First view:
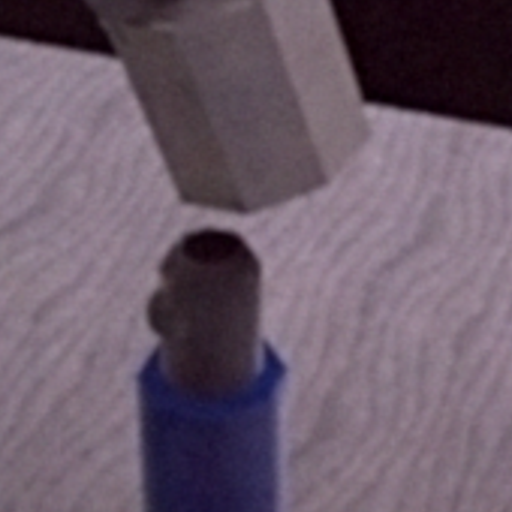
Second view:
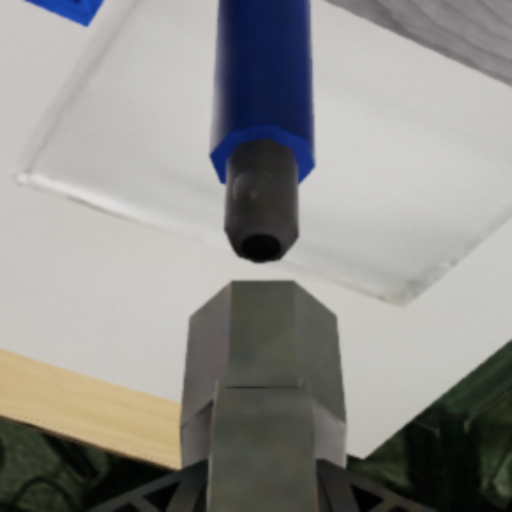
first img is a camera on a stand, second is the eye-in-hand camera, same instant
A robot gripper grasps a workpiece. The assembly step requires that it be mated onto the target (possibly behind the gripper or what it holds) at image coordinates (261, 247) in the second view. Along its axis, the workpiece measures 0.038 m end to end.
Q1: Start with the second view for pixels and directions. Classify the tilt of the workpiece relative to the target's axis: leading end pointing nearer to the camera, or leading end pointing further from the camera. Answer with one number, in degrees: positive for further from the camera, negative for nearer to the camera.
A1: 17.5
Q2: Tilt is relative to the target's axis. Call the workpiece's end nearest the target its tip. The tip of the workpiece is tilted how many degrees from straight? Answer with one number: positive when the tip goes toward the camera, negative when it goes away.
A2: -17.5°
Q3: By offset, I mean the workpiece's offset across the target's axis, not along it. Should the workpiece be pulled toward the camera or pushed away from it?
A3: pulled
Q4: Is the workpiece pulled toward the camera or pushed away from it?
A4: pushed
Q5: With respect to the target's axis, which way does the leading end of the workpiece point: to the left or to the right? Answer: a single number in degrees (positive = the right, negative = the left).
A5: -0.4
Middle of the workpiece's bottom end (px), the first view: (271, 149)
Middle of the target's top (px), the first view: (210, 246)
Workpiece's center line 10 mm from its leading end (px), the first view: (232, 49)
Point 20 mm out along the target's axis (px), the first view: (206, 35)
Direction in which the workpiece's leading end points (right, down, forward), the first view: [0.21, 0.80, 0.57]
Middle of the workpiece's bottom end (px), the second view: (263, 339)
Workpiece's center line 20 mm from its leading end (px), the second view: (263, 470)
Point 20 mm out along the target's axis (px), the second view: (259, 402)
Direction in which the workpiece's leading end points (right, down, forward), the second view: [0.01, -0.43, 0.90]
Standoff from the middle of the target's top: 8.8 mm
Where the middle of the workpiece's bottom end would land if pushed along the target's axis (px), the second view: (264, 275)
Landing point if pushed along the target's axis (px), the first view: (270, 237)
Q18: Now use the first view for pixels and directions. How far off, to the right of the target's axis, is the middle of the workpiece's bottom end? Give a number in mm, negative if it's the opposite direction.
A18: 5.0
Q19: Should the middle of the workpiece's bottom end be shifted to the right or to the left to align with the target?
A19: Left
